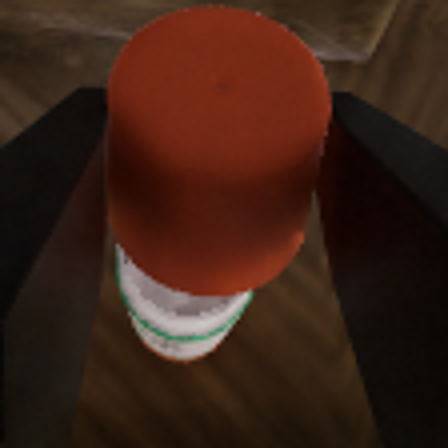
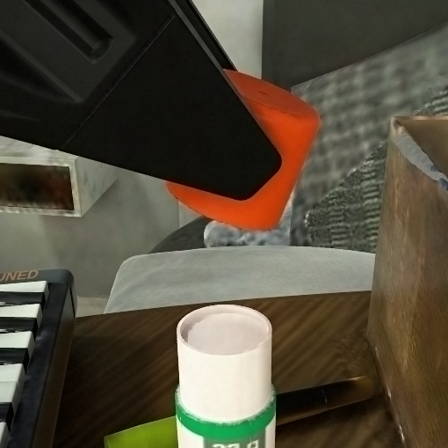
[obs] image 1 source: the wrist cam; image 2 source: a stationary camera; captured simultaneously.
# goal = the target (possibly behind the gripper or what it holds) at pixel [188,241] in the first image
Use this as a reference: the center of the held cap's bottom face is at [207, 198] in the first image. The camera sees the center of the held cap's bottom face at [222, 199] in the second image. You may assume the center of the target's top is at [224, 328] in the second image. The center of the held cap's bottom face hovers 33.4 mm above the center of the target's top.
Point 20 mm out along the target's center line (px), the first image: [191, 218]
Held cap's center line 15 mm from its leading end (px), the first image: [215, 126]
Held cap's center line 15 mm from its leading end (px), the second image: [247, 132]
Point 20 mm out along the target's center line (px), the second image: [222, 252]
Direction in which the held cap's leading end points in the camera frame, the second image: [-0.35, 0.80, 0.49]
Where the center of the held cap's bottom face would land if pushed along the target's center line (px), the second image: [225, 332]
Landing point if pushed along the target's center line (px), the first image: [200, 241]
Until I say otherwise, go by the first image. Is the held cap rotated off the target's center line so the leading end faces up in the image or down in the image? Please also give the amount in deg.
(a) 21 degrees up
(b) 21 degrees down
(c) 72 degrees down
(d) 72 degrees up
b
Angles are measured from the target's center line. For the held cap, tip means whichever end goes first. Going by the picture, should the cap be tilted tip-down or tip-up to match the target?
tip-up
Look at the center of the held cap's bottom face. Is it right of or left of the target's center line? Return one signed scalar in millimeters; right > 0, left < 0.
1.9
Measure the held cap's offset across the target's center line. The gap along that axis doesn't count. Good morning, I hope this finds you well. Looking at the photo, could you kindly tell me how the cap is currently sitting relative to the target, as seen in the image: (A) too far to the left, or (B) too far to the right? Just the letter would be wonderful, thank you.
B
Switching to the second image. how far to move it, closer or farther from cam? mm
farther, 1.9 mm
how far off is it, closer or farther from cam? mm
closer, 1.9 mm
